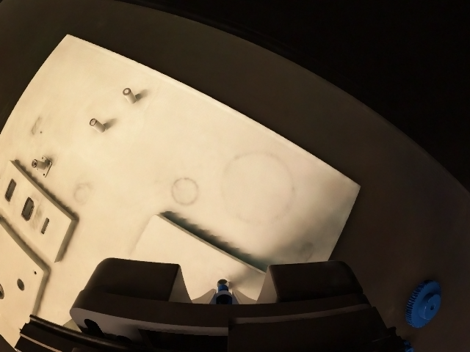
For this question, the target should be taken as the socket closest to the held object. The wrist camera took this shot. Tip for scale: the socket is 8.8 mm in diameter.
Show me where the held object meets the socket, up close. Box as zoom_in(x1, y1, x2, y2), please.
zoom_in(160, 240, 260, 340)
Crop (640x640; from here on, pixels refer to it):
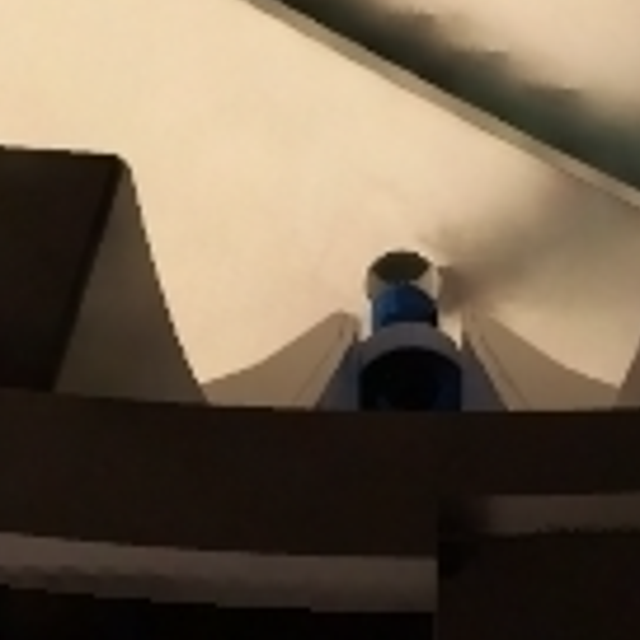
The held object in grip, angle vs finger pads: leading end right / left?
Left
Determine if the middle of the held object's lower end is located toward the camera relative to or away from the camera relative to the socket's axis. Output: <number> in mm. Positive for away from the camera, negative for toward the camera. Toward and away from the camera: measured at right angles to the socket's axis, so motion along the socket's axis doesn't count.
2
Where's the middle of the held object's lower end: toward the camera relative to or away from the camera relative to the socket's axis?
Away
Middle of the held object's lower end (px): (403, 312)
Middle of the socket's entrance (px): (402, 284)
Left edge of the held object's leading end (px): (370, 315)
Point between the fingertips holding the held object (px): (404, 342)
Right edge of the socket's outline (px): (438, 280)
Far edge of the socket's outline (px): (406, 317)
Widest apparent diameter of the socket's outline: 73 px
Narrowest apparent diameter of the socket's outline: 66 px
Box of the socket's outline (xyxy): [366, 251, 438, 317]
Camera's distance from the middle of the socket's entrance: 19.2 cm
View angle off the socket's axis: 18°
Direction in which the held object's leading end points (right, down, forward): [-0.08, 0.13, 0.99]
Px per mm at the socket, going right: 8.2
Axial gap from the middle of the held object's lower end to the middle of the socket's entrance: 5 mm
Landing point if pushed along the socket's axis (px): (402, 299)
